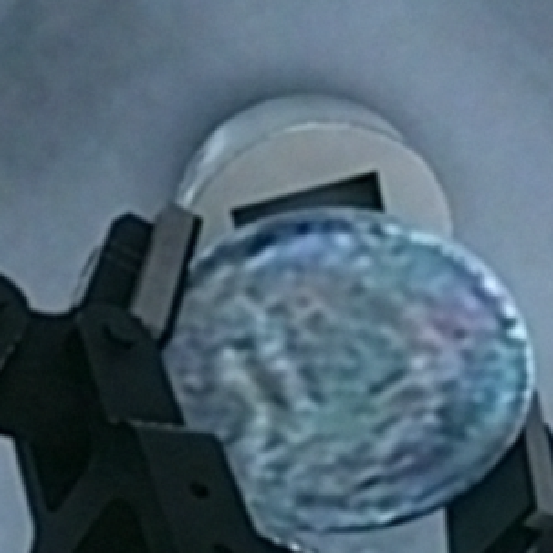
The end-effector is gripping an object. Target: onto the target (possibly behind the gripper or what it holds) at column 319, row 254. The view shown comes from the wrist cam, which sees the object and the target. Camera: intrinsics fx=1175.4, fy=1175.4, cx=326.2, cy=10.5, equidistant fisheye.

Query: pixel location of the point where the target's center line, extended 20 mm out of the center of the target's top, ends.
(338, 301)
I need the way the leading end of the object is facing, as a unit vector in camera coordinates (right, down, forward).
[0.01, -0.31, 0.95]
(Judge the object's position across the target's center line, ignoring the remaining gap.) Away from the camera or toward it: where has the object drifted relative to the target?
Toward it
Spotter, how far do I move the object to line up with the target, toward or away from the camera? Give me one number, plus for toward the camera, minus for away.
-10.2 mm
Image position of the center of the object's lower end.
(336, 376)
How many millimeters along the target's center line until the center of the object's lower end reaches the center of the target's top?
57.0 mm
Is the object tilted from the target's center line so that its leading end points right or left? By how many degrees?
12° right
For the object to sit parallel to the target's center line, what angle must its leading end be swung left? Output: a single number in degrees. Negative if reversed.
12
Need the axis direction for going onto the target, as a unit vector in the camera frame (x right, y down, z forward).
[-0.20, -0.28, 0.94]
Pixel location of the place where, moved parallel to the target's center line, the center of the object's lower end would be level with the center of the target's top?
(278, 224)
